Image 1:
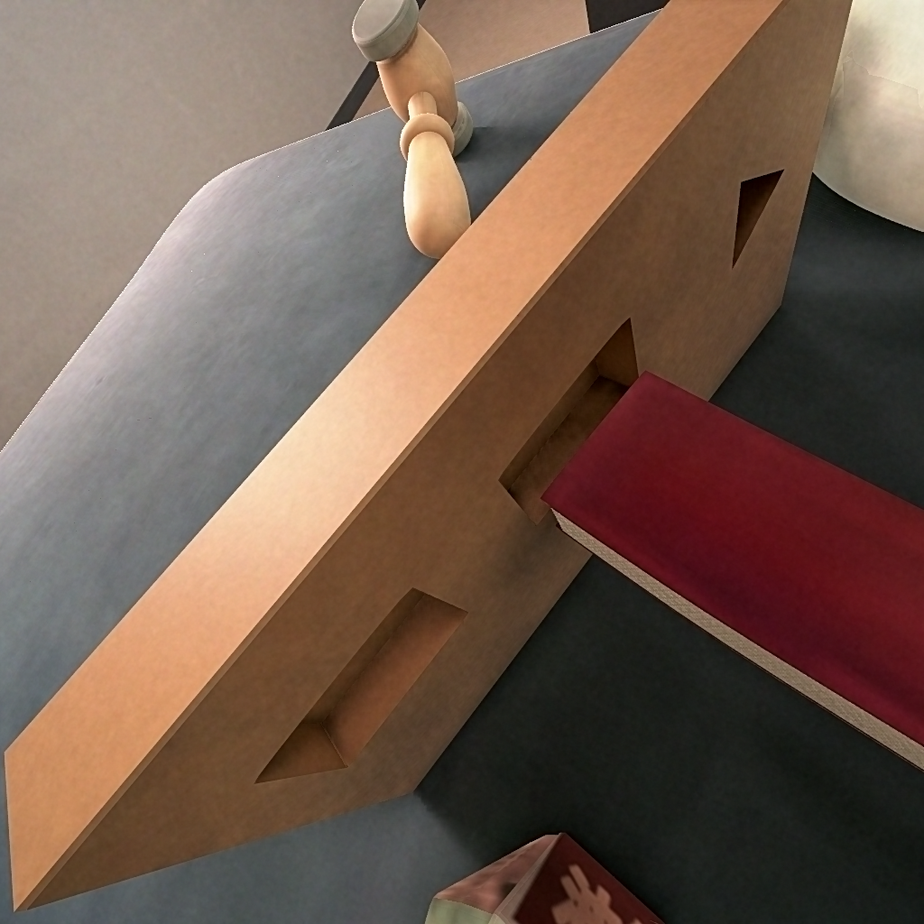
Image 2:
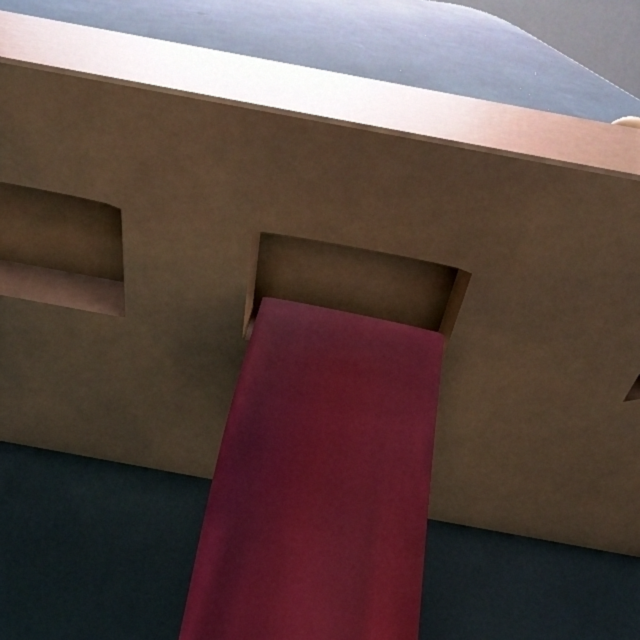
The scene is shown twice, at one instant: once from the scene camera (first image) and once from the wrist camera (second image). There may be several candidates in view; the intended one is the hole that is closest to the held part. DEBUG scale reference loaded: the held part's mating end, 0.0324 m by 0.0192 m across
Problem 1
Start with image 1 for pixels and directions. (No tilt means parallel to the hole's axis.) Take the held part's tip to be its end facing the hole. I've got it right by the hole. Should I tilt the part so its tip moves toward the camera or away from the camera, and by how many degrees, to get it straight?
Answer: Tip away from the camera, 4°

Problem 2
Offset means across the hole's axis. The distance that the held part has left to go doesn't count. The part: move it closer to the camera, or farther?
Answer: Closer

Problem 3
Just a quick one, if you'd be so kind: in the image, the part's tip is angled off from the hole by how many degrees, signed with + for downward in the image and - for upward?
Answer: -2°

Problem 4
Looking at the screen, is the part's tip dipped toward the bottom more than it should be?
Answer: No

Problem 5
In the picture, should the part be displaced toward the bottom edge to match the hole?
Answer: No

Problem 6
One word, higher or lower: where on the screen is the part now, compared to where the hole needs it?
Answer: lower
